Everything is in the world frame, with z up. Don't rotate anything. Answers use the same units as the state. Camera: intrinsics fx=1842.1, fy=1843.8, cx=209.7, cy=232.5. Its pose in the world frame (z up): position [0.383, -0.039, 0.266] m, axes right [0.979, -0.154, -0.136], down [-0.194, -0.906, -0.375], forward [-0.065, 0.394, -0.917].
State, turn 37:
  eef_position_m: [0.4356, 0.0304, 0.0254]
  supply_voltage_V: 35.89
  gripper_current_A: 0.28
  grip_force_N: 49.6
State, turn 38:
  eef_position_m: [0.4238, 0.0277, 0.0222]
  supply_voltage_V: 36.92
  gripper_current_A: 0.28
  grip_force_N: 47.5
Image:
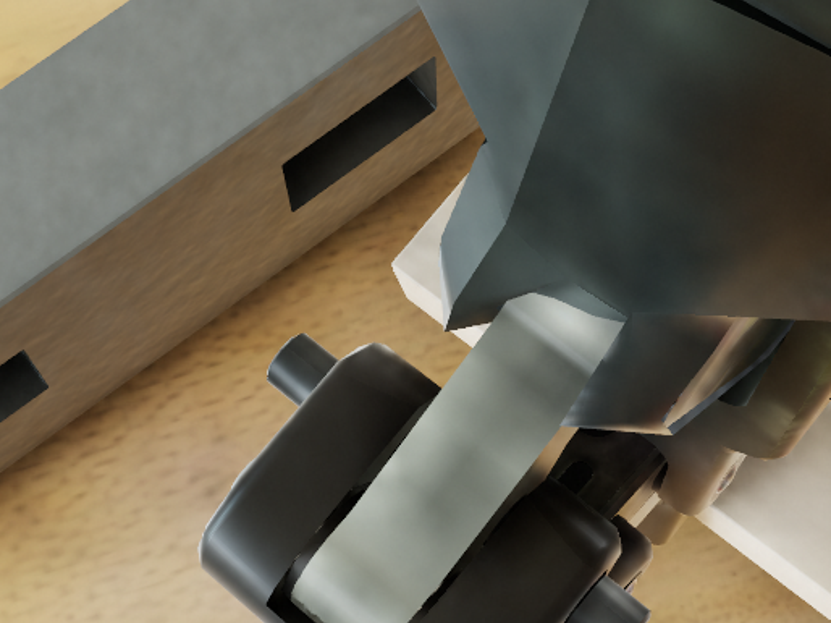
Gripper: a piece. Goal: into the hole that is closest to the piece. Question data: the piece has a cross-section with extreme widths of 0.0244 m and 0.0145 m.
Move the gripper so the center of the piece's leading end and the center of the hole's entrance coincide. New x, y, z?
[0.4136, 0.0424, 0.0223]
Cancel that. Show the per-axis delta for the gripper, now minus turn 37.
[-0.0118, -0.0027, -0.0032]
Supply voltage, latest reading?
36.92 V
